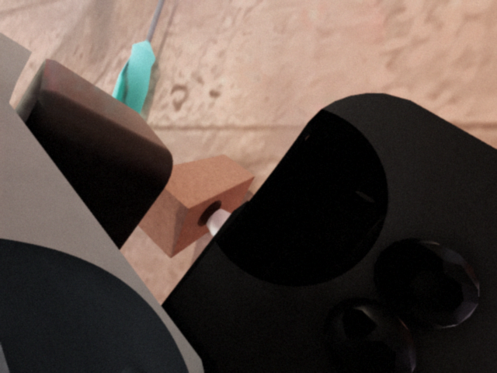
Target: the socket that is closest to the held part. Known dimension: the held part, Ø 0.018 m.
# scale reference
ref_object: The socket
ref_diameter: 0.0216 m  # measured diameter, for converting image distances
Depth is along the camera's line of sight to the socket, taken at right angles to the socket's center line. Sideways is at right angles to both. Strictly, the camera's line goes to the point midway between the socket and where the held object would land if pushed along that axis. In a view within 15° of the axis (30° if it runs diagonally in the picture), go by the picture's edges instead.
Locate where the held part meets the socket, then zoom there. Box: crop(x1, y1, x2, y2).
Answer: crop(170, 170, 270, 270)
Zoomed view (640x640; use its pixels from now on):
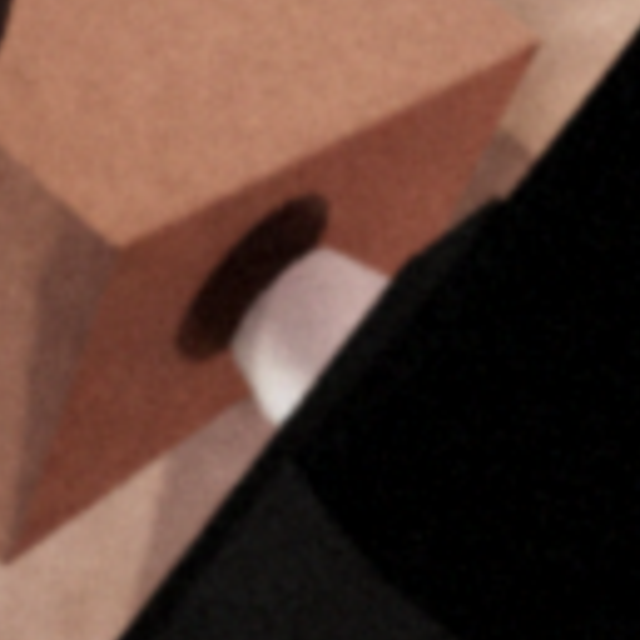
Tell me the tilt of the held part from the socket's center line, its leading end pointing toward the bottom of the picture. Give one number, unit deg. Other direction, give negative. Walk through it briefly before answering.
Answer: Leading end at x=284, y=302
10 mm back along its center line: x=355, y=369
If it were straight, that would be at x=358, y=366
The difference has a component of 4.5 px toward the bottom of the picture
At about 10.56 px/mm, that's 4.5 / 10.56 = 0.4 mm
Its back end leans asin(0.4 / 10) = 2° that way, so its leading end points toward the top of the picture
=> -2
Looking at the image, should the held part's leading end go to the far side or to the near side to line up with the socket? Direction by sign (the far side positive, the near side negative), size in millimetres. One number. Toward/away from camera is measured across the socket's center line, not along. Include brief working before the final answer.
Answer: Leading end at x=284, y=302, socket at x=255, y=278
Gap along the axis ≈ 4.0 mm
Pushed straight in, it lands at x=255, y=278
Its miss has a component of 0.5 px to the near side
Scale that way ≈ 3.31 px/mm
Offset = 0.5 / 3.31 = 0.2 mm
=> 0.2
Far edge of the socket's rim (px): x=280, y=300
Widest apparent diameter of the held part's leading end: 150 px
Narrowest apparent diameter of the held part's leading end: 45 px
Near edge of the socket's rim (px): x=226, y=253
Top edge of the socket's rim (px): x=326, y=197
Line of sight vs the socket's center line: 71°
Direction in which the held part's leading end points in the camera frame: [-0.75, -0.60, 0.28]
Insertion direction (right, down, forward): [-0.78, -0.57, 0.27]
